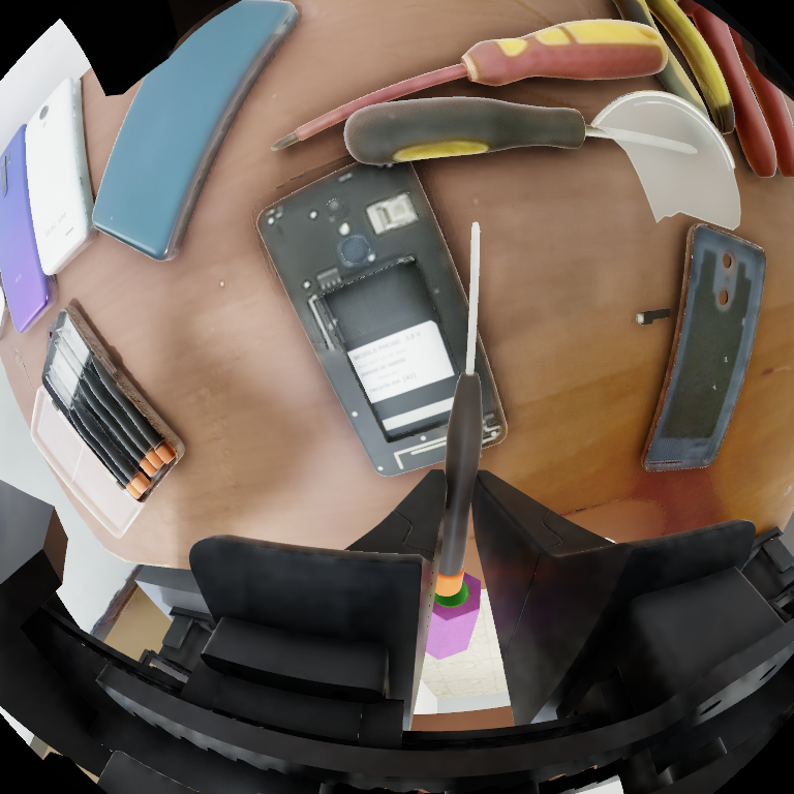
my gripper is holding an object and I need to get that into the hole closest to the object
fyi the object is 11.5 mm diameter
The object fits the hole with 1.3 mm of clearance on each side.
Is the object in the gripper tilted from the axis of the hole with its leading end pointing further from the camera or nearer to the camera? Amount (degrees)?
2 deg nearer
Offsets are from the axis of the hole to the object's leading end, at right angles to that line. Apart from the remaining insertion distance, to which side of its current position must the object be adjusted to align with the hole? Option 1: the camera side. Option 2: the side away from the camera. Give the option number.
2
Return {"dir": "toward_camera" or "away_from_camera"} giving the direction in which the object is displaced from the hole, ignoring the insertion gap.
{"dir": "toward_camera"}
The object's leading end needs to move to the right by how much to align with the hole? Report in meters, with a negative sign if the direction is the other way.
+0.0019
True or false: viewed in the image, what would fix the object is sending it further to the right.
True
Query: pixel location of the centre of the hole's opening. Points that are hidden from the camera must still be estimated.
(450, 591)
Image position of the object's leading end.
(446, 586)
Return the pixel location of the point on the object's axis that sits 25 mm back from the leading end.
(452, 542)
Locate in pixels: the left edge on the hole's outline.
(432, 589)
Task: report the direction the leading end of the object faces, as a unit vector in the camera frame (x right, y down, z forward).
[0.00, 0.93, 0.38]
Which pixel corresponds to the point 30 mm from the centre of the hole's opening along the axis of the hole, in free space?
(457, 543)
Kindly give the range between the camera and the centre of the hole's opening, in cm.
14.8 cm
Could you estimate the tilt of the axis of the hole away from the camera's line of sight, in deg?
35
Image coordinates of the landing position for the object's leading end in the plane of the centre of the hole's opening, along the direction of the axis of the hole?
(444, 595)
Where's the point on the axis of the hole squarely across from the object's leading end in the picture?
(451, 582)
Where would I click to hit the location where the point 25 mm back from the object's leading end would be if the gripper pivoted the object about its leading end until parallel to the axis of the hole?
(451, 544)
